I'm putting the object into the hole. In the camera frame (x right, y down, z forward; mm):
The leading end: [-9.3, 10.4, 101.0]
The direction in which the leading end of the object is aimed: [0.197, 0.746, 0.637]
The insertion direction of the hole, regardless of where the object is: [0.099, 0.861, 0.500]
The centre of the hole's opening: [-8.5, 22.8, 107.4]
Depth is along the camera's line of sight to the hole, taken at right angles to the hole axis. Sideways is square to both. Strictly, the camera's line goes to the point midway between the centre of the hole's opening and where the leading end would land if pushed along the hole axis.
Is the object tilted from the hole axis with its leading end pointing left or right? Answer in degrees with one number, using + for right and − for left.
8
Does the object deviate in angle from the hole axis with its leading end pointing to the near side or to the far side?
far side
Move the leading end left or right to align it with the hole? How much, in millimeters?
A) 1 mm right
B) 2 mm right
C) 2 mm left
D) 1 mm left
D
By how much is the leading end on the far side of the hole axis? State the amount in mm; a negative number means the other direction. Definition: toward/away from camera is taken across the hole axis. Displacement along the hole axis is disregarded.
1
